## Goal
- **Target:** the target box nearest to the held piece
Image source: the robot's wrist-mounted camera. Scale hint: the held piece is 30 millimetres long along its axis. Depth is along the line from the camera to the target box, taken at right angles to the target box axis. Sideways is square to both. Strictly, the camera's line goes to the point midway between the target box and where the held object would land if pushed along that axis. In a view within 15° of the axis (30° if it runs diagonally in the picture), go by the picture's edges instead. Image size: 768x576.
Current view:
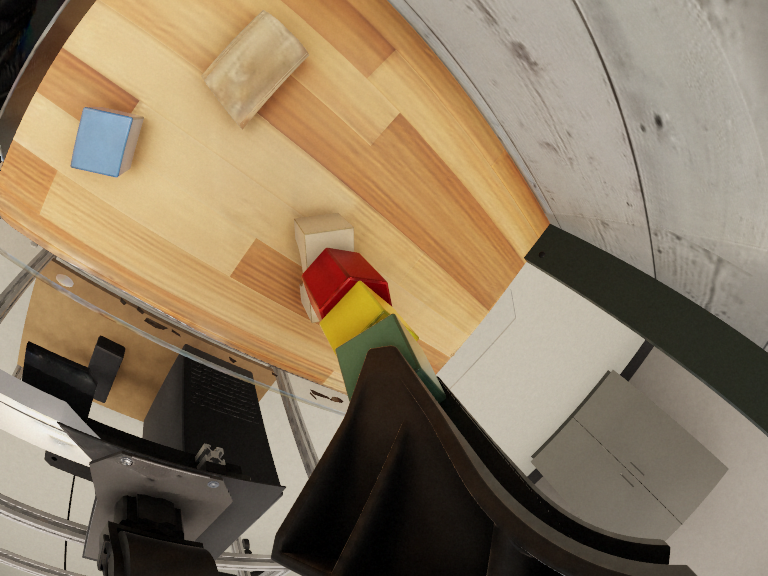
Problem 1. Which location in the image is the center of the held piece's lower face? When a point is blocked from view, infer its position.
(380, 348)

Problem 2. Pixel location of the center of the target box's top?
(381, 349)

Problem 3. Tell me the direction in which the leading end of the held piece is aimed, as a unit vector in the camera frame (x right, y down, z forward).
[-0.29, -0.58, 0.76]

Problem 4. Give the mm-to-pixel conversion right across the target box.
2.2

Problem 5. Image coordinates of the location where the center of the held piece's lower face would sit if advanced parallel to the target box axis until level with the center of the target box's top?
(375, 342)

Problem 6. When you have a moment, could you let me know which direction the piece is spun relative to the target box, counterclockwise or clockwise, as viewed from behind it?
Clockwise

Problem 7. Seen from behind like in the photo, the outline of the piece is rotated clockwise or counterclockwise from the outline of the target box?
clockwise

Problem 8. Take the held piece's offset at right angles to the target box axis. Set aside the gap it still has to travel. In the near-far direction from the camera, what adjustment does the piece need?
Move it farther from the camera.

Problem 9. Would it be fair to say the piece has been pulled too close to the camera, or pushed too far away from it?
pulled

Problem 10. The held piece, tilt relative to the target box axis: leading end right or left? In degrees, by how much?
10° right
